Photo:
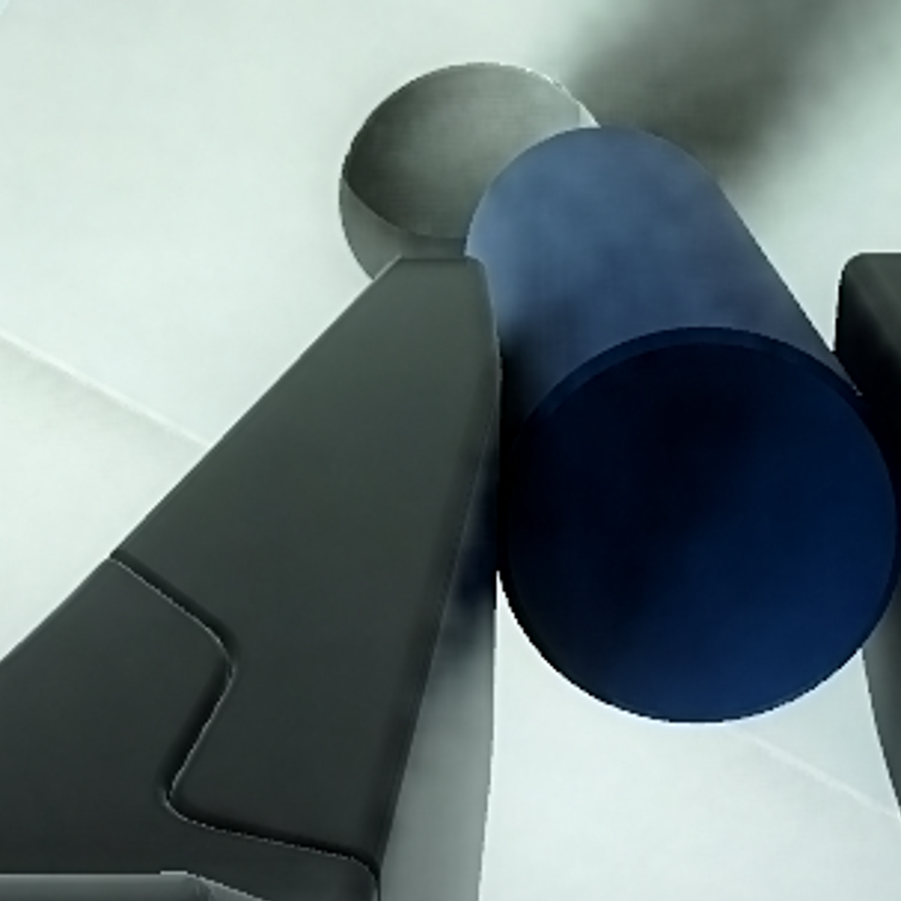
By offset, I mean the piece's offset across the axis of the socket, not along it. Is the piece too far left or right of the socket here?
right
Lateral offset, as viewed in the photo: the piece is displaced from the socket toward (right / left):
Right
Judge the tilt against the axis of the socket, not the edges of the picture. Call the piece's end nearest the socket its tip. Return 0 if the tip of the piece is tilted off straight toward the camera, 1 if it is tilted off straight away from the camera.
1
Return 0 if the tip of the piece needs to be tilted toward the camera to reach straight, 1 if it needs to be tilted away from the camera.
0
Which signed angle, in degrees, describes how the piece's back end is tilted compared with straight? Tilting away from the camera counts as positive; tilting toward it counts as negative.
-11°
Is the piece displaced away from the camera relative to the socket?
Yes
